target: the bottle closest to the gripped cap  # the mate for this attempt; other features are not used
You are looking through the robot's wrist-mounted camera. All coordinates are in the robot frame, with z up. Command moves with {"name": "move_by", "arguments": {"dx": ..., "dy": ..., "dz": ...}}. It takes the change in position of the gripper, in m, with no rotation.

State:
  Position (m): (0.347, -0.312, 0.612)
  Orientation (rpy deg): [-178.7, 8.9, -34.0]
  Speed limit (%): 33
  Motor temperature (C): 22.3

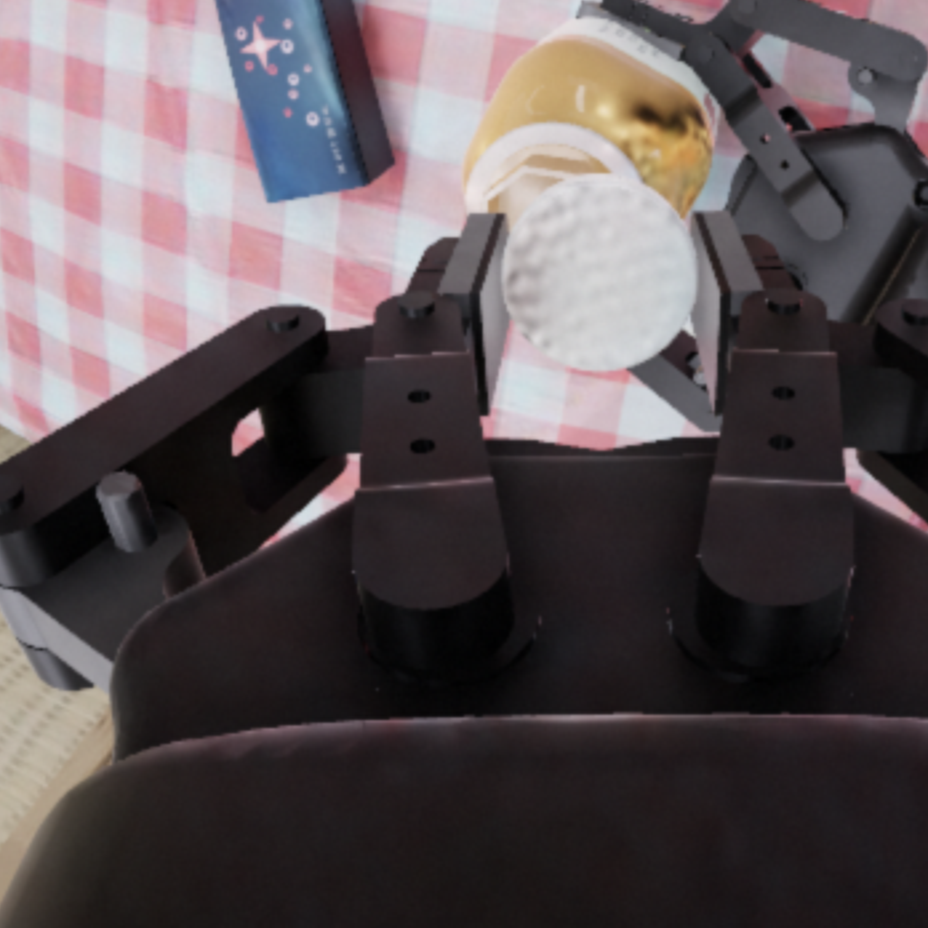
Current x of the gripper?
0.347 m
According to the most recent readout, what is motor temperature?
22.3 C
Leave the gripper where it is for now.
{"name": "move_by", "arguments": {"dx": 0.000, "dy": 0.000, "dz": 0.000}}
